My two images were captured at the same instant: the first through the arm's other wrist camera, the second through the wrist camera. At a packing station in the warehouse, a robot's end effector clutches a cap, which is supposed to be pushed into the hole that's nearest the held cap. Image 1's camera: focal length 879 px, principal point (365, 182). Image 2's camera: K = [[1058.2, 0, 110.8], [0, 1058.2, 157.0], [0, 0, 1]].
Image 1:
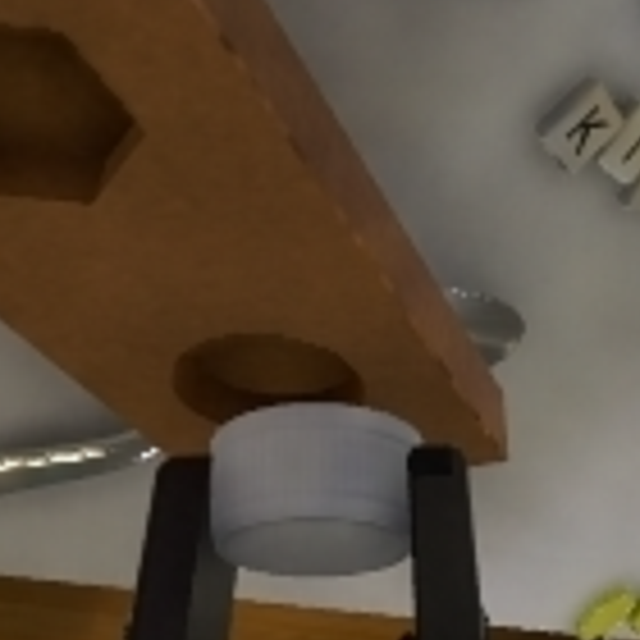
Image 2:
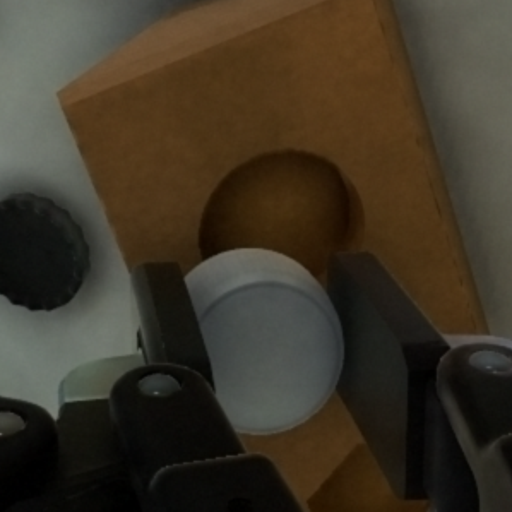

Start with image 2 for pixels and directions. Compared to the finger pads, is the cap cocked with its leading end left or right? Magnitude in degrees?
0°
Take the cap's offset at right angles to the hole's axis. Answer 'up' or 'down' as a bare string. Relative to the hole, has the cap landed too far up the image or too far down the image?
down
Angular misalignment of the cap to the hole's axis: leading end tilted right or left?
right
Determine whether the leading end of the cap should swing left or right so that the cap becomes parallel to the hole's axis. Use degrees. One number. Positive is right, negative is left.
-3
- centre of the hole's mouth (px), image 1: (267, 388)
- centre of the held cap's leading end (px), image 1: (317, 448)
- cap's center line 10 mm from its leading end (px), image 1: (316, 525)
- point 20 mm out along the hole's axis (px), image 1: (251, 515)
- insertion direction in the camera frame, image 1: [0.04, -0.72, 0.69]
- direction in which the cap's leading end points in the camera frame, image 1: [-0.01, -0.78, 0.63]
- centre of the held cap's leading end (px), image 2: (247, 330)
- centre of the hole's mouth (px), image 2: (282, 232)
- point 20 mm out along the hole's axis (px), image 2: (317, 271)
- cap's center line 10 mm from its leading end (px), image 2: (259, 351)
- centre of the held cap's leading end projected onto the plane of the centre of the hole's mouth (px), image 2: (225, 295)
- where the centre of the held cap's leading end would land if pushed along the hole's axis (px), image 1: (326, 348)
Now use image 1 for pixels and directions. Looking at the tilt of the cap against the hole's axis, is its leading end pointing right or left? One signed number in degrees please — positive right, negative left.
-4
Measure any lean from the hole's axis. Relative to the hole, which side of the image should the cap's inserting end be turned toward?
Right
